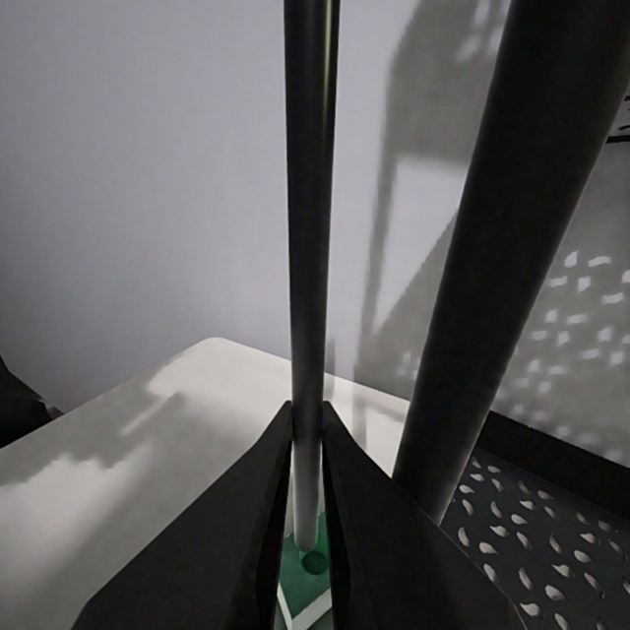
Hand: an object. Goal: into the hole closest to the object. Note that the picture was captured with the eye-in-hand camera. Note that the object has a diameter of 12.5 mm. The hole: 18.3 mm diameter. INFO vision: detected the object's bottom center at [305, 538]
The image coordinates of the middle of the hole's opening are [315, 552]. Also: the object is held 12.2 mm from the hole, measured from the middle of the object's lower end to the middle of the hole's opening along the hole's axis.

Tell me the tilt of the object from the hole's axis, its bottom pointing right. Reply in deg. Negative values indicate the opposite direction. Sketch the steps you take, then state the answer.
Bottom at [305, 538]
50 mm back along its center line: [306, 478]
If it were straight, that would be at [307, 481]
The difference has a component of 1.2 px left
At about 2.12 px/mm, that's 1.2 / 2.12 = 0.6 mm
Its upper end leans asin(0.6 / 50) = 1° that way, so its bottom points right
So: 1
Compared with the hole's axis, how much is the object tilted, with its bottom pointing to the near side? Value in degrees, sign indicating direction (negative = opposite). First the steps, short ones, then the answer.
If it were straight, the object would be seen about 23° from end-on
It's seen about 25° from end-on
Its upper end leans 25 - 23 = 2° to the far side, so its bottom points to the near side
So: 2
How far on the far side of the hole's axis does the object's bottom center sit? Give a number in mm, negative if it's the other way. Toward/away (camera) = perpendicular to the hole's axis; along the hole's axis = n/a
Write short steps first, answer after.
Bottom at [305, 538], hole at [315, 552]
Gap along the axis ≈ 12.2 mm
Pushed straight in, it lands at [305, 549]
Its miss has a component of 2.6 px to the far side
Scale that way ≈ 2.26 px/mm
Offset = 2.6 / 2.26 = 1.2 mm
So: 1.2
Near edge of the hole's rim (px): [314, 575]
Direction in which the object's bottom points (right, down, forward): [-0.02, 0.92, 0.39]
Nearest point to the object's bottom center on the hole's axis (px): [316, 541]
